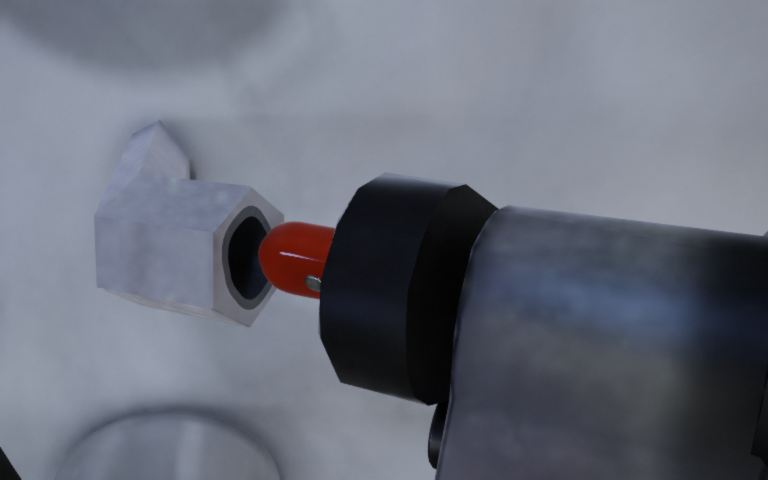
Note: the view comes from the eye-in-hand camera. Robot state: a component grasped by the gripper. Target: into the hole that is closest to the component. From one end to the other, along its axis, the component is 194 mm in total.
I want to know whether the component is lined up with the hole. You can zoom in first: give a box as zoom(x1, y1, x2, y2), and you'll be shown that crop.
zoom(170, 140, 370, 340)
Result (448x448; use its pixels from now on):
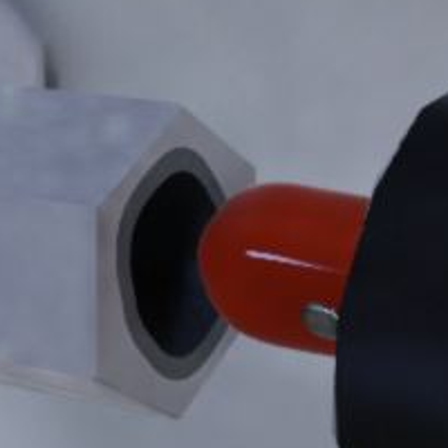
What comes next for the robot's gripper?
Shift the component 2 mm down in the image and 3 mm farther from the camera. Then slide it straight in.
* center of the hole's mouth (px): [182, 265]
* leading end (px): [209, 252]
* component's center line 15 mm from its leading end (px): [336, 273]
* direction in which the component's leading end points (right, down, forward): [-0.92, -0.14, 0.37]
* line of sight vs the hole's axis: 57°
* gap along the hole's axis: 5 mm
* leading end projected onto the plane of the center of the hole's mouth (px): [167, 246]
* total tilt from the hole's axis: 1°
